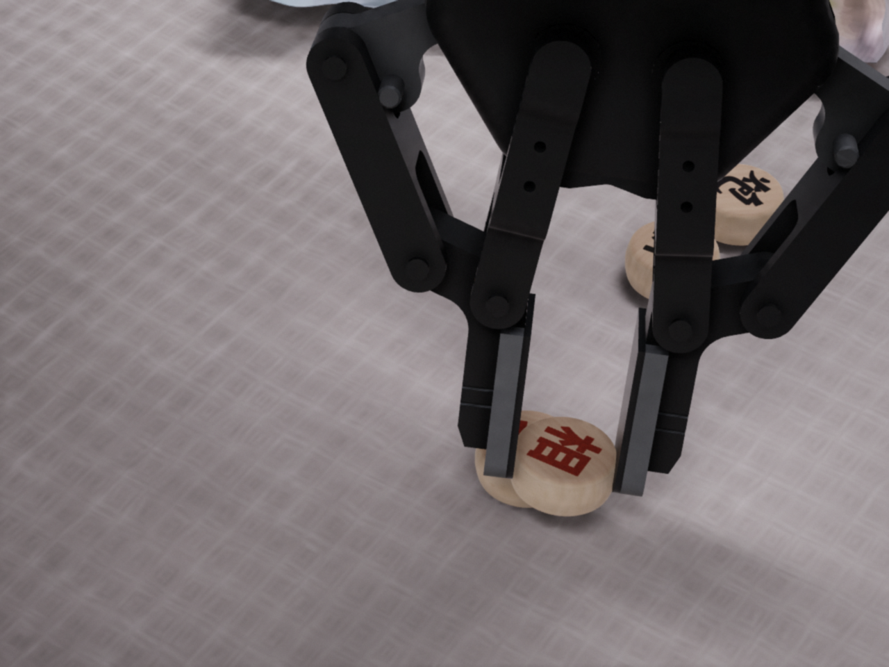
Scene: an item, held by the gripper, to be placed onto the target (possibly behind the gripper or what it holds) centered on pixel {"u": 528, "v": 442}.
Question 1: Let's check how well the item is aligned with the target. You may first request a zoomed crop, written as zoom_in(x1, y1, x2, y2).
zoom_in(410, 367, 710, 667)
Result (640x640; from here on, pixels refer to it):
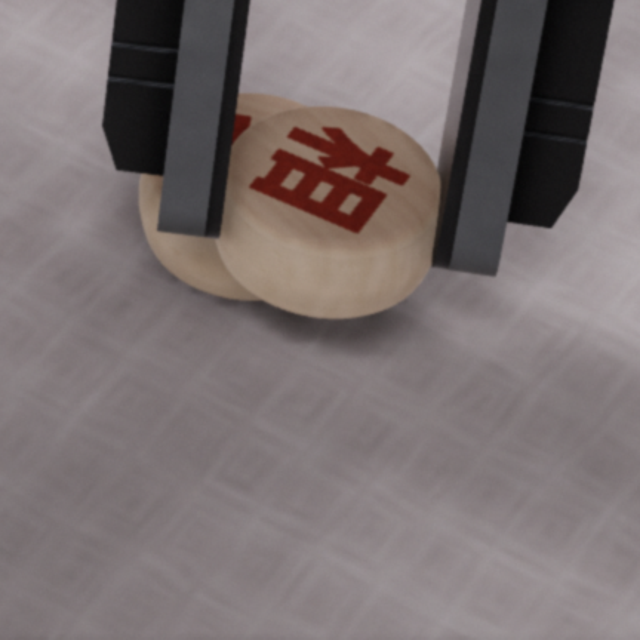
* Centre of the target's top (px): (252, 161)
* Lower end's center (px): (322, 248)
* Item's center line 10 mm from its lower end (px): (333, 179)
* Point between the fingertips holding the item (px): (337, 157)
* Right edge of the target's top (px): (358, 170)
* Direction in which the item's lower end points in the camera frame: [-0.08, 0.77, 0.64]
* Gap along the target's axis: 2.7 mm
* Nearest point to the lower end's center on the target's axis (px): (254, 143)
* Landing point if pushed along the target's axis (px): (320, 265)

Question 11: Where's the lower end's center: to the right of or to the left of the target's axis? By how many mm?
Right, 8.2 mm

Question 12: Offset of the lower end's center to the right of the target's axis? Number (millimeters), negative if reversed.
8.2

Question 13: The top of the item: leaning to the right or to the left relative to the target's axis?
Right

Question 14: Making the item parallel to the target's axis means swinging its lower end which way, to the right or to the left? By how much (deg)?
Right, 3°

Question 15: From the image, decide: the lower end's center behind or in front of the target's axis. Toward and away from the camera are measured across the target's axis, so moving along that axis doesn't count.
In front

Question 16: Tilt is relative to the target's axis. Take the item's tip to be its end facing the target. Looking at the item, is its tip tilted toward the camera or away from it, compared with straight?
toward

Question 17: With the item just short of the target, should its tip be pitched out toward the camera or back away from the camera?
Back away from the camera
